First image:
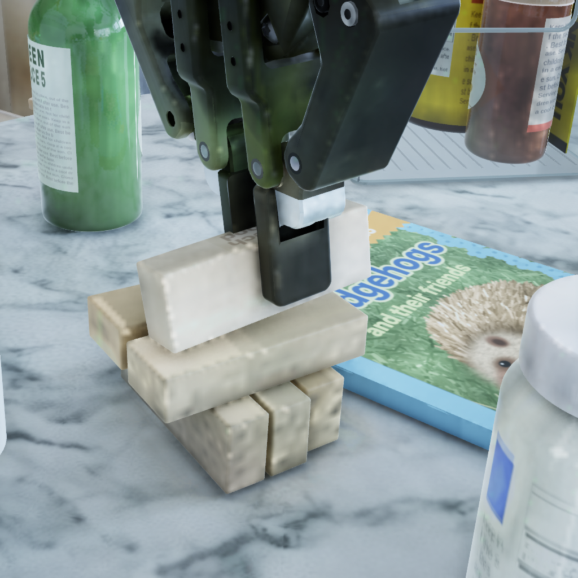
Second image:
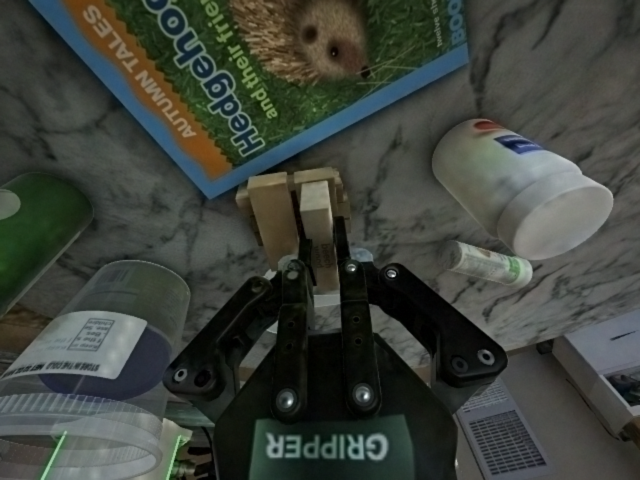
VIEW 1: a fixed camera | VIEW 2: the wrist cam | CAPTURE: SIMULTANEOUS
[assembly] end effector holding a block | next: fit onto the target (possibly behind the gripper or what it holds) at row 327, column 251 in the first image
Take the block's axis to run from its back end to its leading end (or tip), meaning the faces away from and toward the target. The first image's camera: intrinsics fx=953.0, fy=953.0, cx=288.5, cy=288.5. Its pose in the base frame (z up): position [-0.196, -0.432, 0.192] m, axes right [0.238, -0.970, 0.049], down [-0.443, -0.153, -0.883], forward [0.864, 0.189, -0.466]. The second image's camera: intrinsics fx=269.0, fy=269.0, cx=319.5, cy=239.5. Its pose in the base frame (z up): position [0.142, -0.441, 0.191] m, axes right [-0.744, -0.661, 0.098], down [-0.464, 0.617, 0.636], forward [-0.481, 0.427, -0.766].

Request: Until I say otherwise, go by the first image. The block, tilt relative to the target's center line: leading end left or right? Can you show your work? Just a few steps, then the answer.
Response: Leading end at [265, 305]
10 mm back along its center line: [262, 276]
If it were straight, that would be at [266, 277]
The difference has a component of 4.2 px left
At about 3.25 px/mm, that's 4.2 / 3.25 = 1.3 mm
Its back end leans asin(1.3 / 10) = 7° that way, so its leading end points right
Final answer: right

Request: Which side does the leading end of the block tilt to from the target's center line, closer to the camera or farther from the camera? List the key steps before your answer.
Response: Leading end at [265, 305]
10 mm back along its center line: [262, 276]
If it were straight, that would be at [266, 277]
The difference has a component of 0.7 px farther from the camera
At about 1.48 px/mm, that's 0.7 / 1.48 = 0.5 mm
Its back end leans asin(0.5 / 10) = 3° that way, so its leading end points closer to the camera
Final answer: closer

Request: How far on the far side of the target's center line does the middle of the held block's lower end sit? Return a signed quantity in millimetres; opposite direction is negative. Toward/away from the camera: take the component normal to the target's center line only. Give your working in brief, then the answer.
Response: The first image: leading end at [265, 305], target at [251, 327]
The second image: leading end at [322, 228], target at [321, 227]
Let g be the gap along the axis, d the offset away from the first image's camera, and s the offset to the right in the first image
s ≈ 3.9 mm
In the first image it looks 6.9 mm out along the axis: 0.86 g + 0.5 d = 6.9
In the second image it looks 0.4 mm across the axis (right is positive): -0.82 d + 0.58 s = 0.4
Solving: g = 6.7 mm, d = 2.3 mm
Final answer: 2.3
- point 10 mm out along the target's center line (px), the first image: [252, 299]
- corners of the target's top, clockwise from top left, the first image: [123, 341], [323, 283], [371, 315], [164, 381]
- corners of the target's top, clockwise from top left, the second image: [293, 182], [334, 175], [343, 262], [311, 267]
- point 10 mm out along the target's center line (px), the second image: [323, 236]
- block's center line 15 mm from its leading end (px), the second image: [322, 244]
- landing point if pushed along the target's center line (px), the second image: [321, 222]
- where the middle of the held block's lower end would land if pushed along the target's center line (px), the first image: [264, 324]

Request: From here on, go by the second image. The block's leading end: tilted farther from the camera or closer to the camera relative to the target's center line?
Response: closer

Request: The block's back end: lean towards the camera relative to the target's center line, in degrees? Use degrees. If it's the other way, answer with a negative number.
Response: -4

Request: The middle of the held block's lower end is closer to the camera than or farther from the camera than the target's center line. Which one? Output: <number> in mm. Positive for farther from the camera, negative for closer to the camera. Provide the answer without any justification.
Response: -4.4

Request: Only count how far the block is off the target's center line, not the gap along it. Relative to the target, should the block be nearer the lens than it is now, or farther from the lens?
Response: Farther
